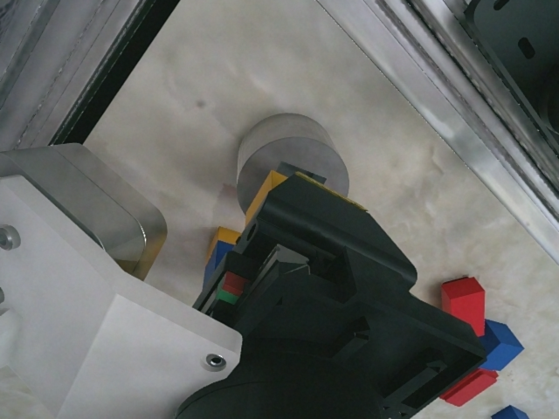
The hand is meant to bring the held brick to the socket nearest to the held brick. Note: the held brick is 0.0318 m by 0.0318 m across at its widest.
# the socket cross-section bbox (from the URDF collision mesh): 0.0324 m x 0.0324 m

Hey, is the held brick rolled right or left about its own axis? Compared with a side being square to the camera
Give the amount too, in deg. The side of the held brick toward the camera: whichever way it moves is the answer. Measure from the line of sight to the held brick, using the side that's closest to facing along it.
Right, 32 degrees

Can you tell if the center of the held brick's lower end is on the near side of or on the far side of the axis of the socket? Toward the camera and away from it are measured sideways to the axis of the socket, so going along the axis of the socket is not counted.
Near side

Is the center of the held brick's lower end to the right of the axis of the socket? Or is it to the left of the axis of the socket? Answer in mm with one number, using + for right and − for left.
-7.8

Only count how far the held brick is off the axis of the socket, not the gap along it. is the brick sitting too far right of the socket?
no
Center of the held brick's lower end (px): (282, 203)
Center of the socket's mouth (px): (293, 190)
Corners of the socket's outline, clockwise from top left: (281, 160), (327, 178), (304, 218), (260, 202)
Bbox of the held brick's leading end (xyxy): [246, 169, 320, 233]
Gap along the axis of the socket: 25.4 mm
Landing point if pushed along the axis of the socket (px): (279, 182)
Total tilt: 3 degrees
